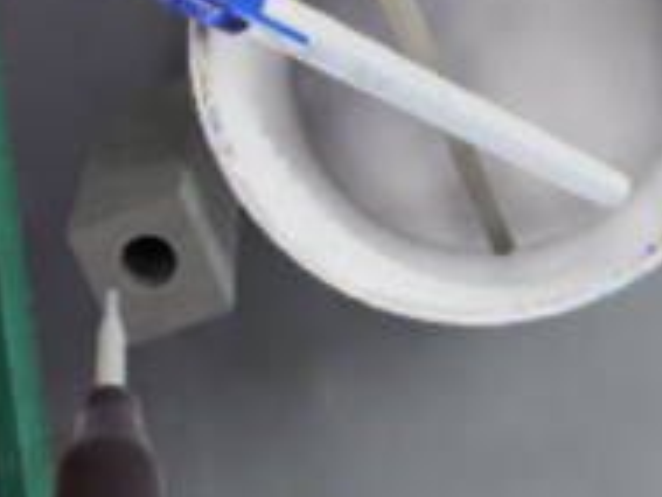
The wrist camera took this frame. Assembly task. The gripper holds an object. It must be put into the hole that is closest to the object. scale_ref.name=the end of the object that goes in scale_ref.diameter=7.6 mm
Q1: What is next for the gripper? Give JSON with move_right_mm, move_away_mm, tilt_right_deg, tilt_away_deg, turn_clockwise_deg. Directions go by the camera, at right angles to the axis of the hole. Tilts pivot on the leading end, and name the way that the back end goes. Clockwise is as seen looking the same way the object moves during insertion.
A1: {"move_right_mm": 4.2, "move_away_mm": -0.5, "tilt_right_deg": -5, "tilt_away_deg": 2, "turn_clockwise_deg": 0}
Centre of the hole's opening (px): (148, 261)
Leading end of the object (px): (112, 290)
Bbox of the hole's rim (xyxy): [119, 235, 177, 288]
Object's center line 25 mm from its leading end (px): (110, 371)
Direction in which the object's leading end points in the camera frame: [-0.06, -0.45, 0.89]
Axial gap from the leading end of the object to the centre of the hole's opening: 11.0 mm
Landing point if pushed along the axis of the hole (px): (119, 258)
